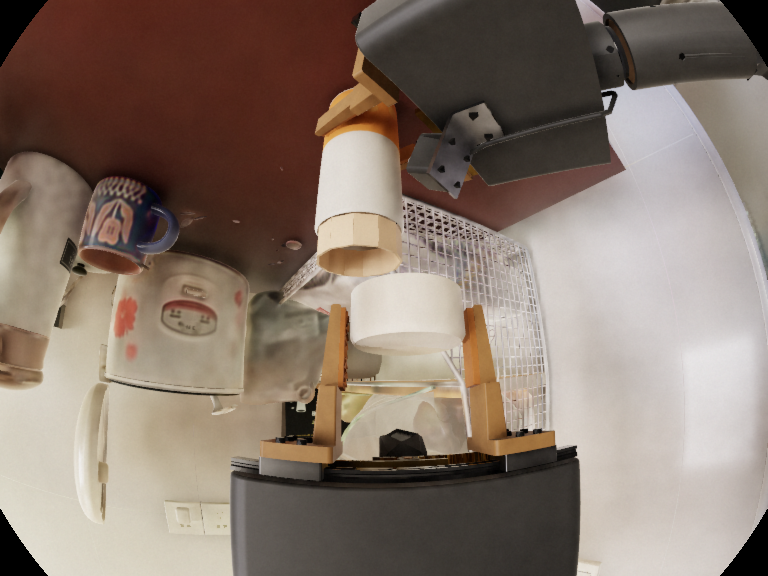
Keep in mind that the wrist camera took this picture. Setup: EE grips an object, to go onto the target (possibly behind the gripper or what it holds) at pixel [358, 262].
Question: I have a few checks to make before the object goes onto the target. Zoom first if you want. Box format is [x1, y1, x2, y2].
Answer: [240, 150, 520, 430]
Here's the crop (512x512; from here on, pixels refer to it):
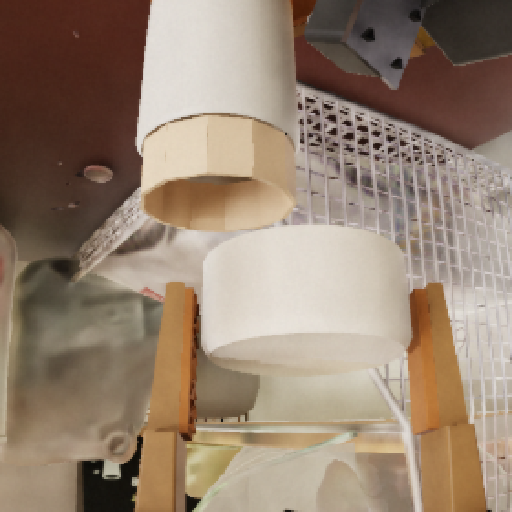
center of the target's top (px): (217, 206)
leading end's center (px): (304, 268)
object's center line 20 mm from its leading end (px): (306, 344)
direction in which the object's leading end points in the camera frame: [-0.01, -0.92, 0.40]
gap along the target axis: 24.9 mm
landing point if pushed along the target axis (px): (300, 179)
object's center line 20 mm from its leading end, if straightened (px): (307, 346)
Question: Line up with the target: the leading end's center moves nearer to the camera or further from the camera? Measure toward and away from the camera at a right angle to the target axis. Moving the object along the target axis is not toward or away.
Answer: further
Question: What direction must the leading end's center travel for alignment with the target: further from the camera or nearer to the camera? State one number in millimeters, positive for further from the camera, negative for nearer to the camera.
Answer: 18.4
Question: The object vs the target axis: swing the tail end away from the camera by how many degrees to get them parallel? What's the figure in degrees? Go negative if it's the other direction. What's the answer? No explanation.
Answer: 6
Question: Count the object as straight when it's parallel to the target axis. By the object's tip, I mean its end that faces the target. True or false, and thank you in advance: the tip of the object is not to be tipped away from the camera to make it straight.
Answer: True
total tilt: 6°
